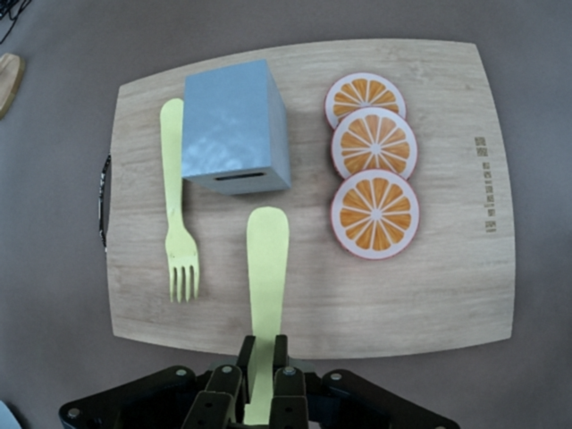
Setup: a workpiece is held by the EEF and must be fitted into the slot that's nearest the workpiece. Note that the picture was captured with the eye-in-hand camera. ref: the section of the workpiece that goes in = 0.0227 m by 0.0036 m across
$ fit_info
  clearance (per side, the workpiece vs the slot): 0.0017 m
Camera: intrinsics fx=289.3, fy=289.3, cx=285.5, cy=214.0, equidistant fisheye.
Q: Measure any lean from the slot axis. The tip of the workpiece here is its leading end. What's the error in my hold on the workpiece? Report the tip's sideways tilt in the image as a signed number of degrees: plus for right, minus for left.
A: 3°
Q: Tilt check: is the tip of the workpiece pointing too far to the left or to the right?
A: right
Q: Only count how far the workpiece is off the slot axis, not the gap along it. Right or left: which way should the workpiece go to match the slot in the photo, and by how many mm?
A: Left, 14.2 mm
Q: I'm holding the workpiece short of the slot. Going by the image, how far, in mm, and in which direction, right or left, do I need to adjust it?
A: 14.2 mm, left
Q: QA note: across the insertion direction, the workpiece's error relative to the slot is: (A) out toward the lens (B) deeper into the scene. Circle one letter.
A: B
